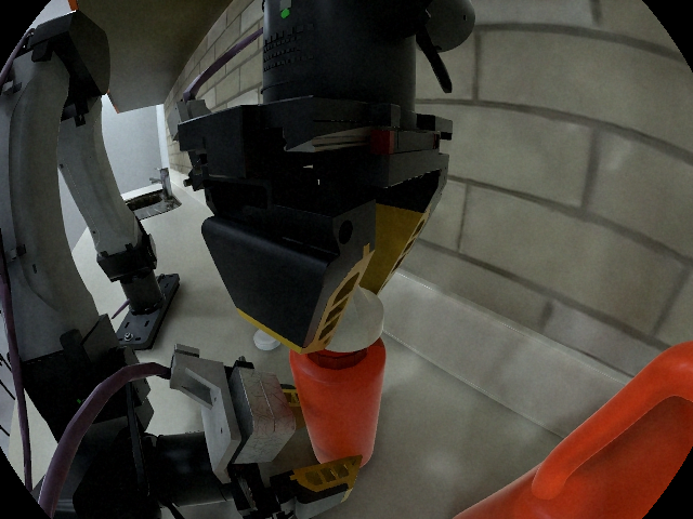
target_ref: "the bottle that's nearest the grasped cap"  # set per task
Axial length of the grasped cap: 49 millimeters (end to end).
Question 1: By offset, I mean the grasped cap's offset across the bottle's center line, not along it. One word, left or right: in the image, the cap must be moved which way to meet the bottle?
left

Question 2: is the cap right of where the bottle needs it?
yes

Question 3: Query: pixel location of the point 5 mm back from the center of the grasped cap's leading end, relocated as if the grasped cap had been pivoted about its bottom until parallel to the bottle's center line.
(344, 317)

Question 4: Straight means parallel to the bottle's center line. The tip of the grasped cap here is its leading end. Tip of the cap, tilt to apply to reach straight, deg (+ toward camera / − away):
2°

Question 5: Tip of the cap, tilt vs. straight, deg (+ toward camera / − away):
-2°

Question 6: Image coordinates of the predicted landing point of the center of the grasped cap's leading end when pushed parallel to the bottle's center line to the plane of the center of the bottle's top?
(344, 329)

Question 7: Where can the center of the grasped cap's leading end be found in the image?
(344, 325)

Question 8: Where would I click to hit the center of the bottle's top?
(336, 334)

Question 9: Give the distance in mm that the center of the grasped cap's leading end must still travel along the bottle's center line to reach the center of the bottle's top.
3.3 mm

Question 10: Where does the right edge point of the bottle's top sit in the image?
(369, 332)

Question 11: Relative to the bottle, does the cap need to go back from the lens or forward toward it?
Forward toward the lens, 3.2 mm.

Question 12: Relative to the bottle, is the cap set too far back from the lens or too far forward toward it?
Too far back from the lens, 3.2 mm.

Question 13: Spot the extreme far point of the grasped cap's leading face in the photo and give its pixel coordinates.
(343, 301)

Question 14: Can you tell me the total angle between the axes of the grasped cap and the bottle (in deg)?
2
